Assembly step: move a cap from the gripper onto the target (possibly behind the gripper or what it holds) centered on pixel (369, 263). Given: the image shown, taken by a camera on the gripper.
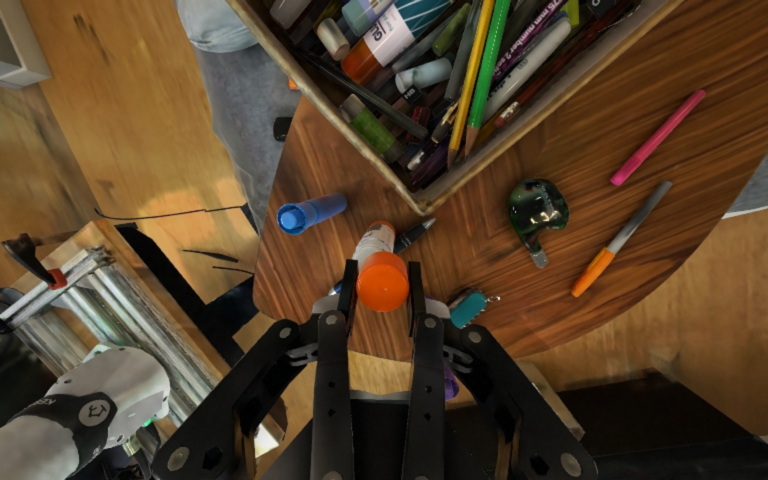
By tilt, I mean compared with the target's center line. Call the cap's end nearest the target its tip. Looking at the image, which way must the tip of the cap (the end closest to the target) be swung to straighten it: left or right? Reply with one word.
right

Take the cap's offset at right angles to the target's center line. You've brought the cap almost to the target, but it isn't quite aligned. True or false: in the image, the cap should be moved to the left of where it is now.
True

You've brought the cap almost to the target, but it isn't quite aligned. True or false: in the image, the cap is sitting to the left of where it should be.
False
